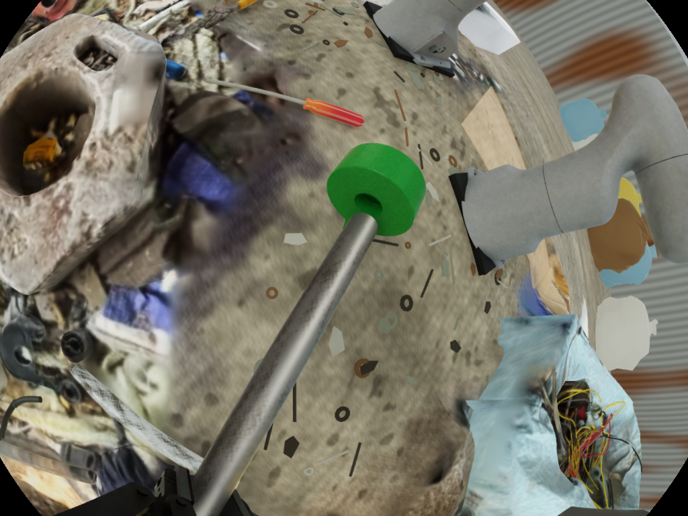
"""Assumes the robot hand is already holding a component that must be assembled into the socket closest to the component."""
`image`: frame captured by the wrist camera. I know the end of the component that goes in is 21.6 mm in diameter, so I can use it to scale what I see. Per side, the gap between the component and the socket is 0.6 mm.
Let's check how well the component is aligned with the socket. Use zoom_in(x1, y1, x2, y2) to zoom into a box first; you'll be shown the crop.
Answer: zoom_in(280, 180, 430, 330)
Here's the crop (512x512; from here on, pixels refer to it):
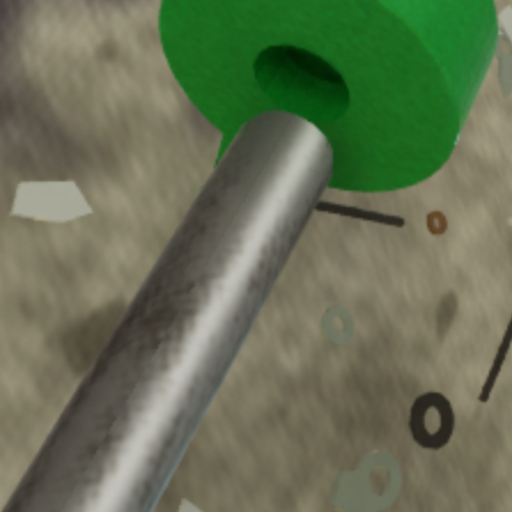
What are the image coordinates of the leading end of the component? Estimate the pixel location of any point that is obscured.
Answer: [289, 145]
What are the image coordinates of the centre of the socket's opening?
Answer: [301, 84]
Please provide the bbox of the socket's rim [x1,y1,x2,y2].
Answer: [253, 44, 349, 121]
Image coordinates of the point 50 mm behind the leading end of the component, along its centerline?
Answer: [183, 328]
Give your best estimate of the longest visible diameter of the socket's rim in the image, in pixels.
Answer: 106 px
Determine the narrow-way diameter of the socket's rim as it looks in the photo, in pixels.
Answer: 64 px
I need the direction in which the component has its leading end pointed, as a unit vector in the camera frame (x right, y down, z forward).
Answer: [0.43, -0.74, 0.51]
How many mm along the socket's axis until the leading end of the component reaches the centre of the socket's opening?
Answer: 13.6 mm
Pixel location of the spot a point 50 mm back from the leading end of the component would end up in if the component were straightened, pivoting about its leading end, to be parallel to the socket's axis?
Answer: [178, 337]
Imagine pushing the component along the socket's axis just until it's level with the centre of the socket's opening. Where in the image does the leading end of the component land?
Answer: [315, 101]
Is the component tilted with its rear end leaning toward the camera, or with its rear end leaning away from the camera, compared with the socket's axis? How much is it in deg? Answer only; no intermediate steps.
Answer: Toward, 6 degrees
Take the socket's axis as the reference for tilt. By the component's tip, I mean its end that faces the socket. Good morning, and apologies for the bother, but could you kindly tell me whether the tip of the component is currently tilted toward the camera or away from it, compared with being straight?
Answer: Away
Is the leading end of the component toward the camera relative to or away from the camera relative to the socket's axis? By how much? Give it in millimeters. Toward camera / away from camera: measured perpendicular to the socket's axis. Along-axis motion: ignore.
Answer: Away, 2.8 mm
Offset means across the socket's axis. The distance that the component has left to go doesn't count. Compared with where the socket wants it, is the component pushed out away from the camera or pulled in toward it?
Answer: Pushed out
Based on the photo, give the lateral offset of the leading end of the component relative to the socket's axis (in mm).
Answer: 5.4 mm
